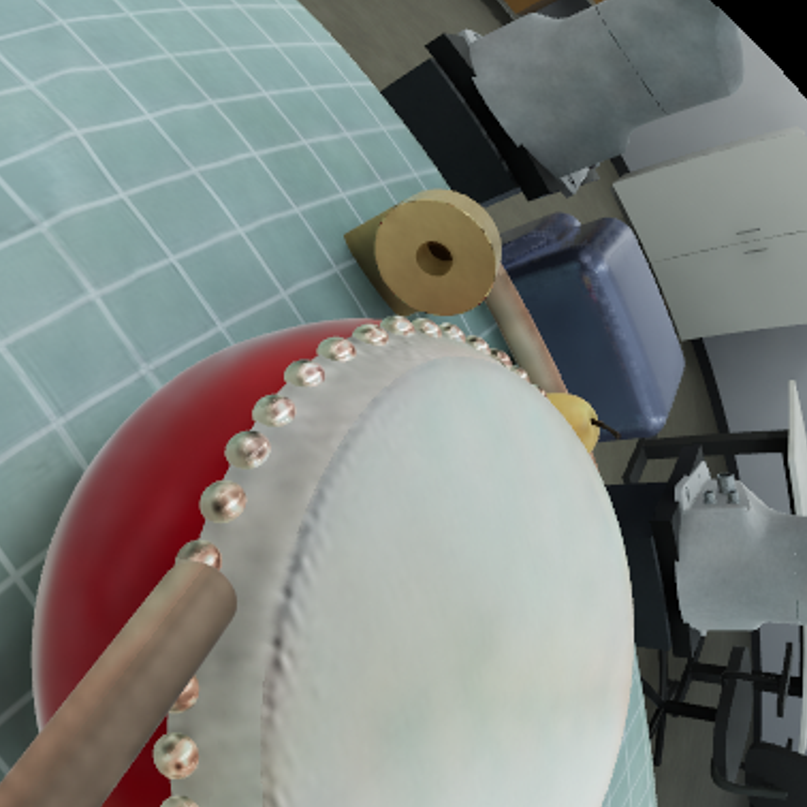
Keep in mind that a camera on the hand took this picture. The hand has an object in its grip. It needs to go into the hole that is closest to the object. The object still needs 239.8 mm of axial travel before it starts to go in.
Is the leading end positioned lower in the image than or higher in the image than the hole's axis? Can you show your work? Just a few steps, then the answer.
Leading end at [210, 581], hole at [434, 258]
Gap along the axis ≈ 239.8 mm
Pushed straight in, it lands at [433, 267]
Its miss has a component of 8.5 px down in the image
Scale that way ≈ 1.87 px/mm
Offset = 8.5 / 1.87 = 4.5 mm
So: lower

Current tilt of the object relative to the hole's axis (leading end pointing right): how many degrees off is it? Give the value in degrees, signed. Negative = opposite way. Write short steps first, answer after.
Leading end at [210, 581]
30 mm back along its center line: [125, 696]
If it were straight, that would be at [128, 694]
The difference has a component of 4.1 px left
At about 5.66 px/mm, that's 4.1 / 5.66 = 0.7 mm
Its back end leans asin(0.7 / 30) = 1° that way, so its leading end points right
So: 1

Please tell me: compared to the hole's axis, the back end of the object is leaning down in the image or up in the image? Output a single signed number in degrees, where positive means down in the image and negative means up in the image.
3
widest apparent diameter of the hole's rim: 39 px
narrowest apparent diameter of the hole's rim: 33 px
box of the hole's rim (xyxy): [415, 241, 452, 276]
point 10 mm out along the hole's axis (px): [430, 263]
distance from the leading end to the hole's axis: 4.6 mm
